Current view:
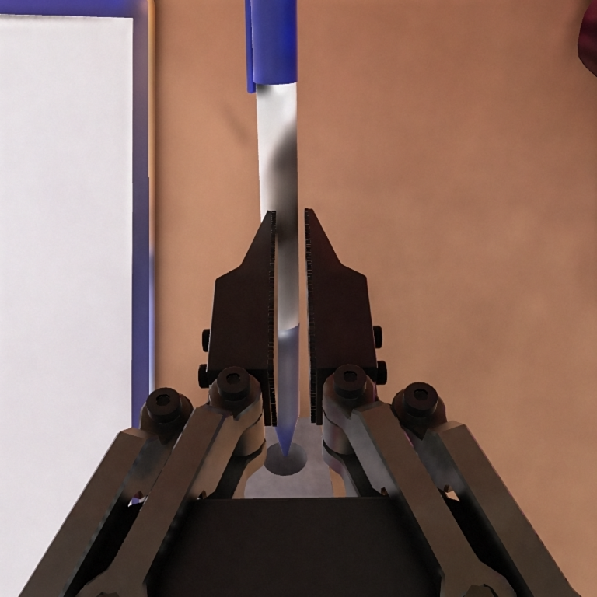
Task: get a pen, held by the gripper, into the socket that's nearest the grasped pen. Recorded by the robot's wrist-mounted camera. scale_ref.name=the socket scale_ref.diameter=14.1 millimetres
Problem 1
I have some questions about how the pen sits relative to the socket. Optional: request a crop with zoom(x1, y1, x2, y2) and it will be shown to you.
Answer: zoom(200, 350, 350, 500)
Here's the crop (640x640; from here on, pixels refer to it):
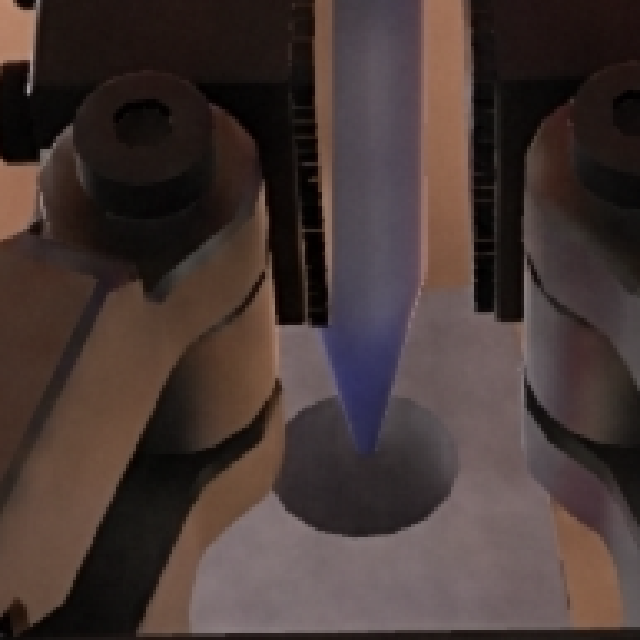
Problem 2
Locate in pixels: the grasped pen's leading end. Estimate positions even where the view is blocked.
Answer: [366, 448]
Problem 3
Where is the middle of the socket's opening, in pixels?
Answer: [363, 462]
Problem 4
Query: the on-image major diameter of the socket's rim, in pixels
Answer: 191 px
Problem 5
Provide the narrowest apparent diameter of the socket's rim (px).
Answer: 144 px
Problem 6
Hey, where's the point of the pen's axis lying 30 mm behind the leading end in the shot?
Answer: [357, 103]
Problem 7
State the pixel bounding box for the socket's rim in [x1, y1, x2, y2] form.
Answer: [268, 392, 458, 536]
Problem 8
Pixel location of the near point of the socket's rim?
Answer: [366, 538]
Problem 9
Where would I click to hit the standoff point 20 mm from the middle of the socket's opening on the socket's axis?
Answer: [356, 267]
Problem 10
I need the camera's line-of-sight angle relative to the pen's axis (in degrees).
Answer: 52 deg
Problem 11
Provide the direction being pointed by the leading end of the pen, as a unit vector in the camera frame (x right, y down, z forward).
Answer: [0.01, 0.90, 0.44]
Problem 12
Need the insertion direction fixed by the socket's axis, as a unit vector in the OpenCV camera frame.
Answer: [0.01, 0.82, 0.57]
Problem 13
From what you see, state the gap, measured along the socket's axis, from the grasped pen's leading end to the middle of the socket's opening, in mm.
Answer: 1.5 mm
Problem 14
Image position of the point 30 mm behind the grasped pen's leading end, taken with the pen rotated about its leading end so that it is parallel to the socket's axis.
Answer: [355, 145]
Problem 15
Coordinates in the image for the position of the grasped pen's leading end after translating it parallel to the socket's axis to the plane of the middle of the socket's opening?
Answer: [367, 462]
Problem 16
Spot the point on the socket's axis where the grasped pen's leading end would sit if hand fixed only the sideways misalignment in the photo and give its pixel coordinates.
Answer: [362, 448]
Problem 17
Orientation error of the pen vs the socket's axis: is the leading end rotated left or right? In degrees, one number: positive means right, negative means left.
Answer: -1
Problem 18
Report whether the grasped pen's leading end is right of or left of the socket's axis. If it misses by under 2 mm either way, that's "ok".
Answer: ok
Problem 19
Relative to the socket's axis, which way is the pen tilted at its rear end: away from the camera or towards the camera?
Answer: away
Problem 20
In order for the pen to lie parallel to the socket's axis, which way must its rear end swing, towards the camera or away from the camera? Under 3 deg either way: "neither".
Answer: towards
